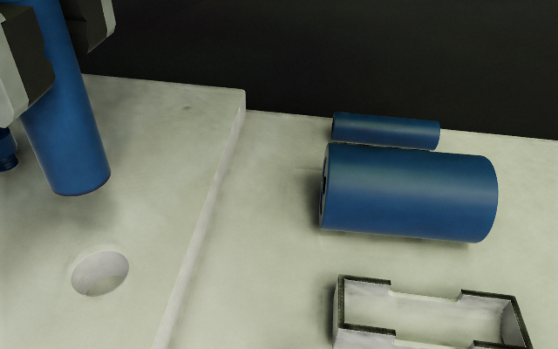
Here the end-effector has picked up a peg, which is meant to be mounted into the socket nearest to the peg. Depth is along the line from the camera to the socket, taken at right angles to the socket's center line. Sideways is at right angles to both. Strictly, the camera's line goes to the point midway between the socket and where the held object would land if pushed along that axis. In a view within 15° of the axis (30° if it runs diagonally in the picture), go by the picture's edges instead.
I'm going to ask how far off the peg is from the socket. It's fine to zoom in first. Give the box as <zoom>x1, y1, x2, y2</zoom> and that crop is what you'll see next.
<zoom>0, 79, 270, 349</zoom>
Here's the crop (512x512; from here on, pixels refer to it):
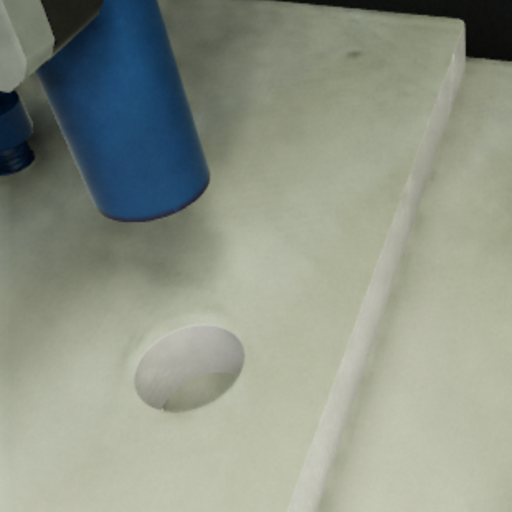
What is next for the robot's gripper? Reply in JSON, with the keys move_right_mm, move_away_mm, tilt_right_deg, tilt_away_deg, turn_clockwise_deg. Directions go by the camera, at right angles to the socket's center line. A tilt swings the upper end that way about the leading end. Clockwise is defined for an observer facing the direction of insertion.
{"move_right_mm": -4.0, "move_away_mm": -5.5, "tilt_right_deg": 0, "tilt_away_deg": -2, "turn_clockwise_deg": 0}
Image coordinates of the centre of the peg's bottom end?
(153, 187)
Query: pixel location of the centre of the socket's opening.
(189, 365)
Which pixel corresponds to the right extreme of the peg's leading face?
(209, 170)
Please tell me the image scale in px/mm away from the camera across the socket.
4.7
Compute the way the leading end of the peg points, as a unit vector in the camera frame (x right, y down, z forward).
[-0.02, 0.77, 0.64]
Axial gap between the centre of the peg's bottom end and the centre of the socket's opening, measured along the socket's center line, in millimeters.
33 mm
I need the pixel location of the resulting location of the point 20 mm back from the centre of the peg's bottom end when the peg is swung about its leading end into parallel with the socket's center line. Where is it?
(111, 69)
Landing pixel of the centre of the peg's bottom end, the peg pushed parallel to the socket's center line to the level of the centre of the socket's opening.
(205, 332)
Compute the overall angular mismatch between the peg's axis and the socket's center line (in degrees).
2 degrees
